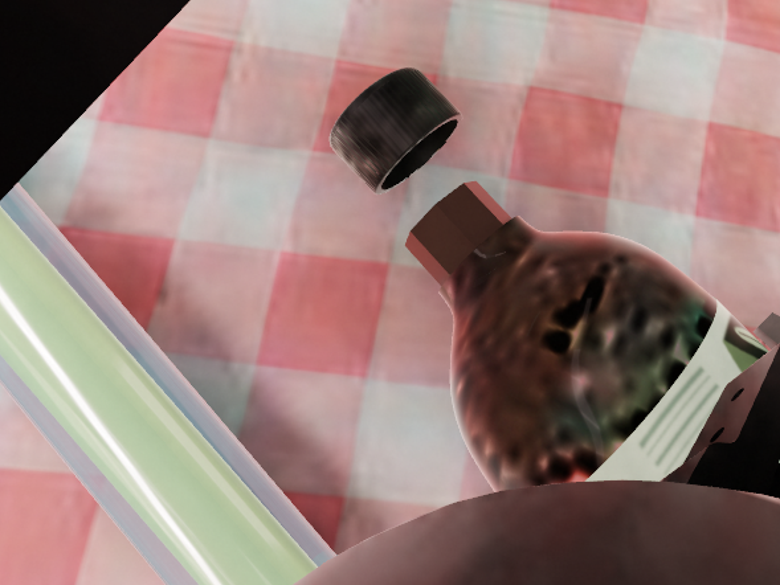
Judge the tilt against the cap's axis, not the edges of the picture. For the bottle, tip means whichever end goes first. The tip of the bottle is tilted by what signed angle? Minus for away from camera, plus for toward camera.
-6°
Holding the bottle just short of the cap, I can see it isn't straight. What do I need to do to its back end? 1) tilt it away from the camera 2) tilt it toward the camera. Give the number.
1
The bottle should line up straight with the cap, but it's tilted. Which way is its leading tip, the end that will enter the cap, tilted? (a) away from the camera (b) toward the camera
a
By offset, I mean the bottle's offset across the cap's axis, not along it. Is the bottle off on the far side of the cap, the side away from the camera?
Yes
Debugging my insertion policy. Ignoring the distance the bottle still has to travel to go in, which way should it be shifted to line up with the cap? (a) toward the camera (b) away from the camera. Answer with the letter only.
a
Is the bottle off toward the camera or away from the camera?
away from the camera
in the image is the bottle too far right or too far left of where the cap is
too far left
